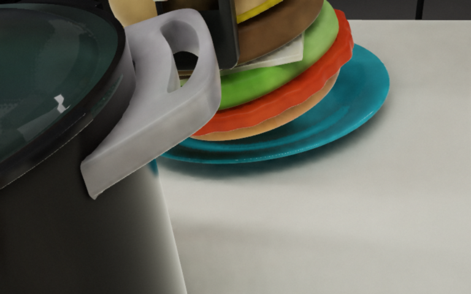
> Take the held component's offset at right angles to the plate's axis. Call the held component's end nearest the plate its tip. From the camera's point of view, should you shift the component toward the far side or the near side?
The far side

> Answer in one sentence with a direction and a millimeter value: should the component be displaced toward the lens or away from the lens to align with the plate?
It should be displaced 16.4 mm away from the lens.

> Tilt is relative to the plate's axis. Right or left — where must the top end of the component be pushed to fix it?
It must be pushed to the right.

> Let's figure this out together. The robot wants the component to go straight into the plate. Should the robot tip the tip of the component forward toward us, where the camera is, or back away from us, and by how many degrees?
Forward toward us, 4 degrees.
